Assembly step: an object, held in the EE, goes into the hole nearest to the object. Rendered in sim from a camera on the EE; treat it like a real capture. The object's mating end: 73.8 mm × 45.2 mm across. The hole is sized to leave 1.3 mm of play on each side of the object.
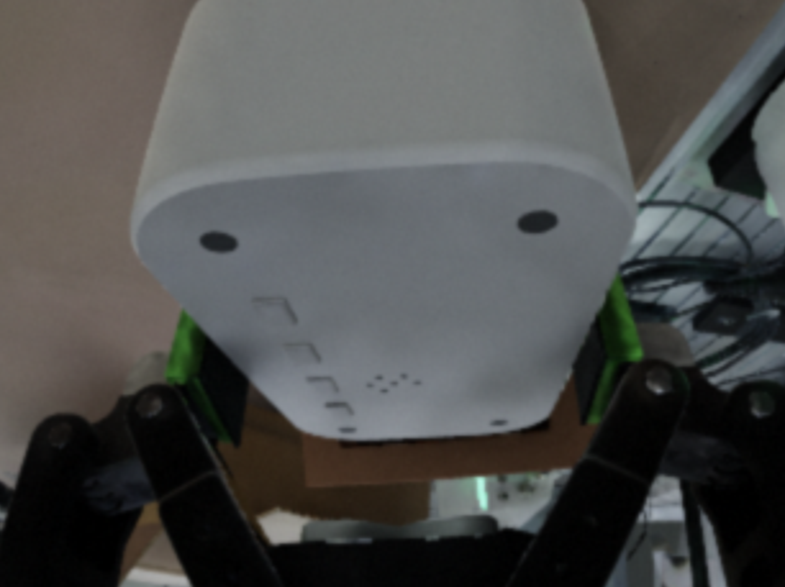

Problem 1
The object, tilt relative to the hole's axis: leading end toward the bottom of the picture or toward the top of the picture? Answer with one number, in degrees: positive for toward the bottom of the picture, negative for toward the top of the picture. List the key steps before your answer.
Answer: Leading end at (423, 370)
50 mm back along its center line: (410, 304)
If it were straight, that would be at (364, 360)
The difference has a component of 63.1 px toward the top of the picture
At about 4.03 px/mm, that's 63.1 / 4.03 = 15.7 mm
Its back end leans asin(15.7 / 50) = 18° that way, so its leading end points toward the bottom of the picture
So: 18
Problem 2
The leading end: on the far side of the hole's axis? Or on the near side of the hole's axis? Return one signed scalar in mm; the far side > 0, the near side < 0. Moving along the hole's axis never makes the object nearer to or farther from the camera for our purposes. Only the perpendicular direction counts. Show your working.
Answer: Leading end at (423, 370), hole at (433, 373)
Gap along the axis ≈ 16.0 mm
Pushed straight in, it lands at (436, 372)
Its miss has a component of 2.6 px to the near side
Scale that way ≈ 2.78 px/mm
Offset = 2.6 / 2.78 = 0.9 mm
So: -0.9
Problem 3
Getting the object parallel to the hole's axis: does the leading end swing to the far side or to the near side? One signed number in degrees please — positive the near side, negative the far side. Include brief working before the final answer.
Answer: Leading end at (423, 370)
50 mm back along its center line: (410, 304)
If it were straight, that would be at (364, 360)
The difference has a component of 30.9 px to the near side
At about 3.77 px/mm, that's 30.9 / 3.77 = 8.2 mm
Its back end leans asin(8.2 / 50) = 9° that way, so its leading end points to the far side
So: 9
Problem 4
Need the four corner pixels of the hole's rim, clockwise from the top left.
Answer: (328, 319), (535, 290), (550, 431), (339, 449)
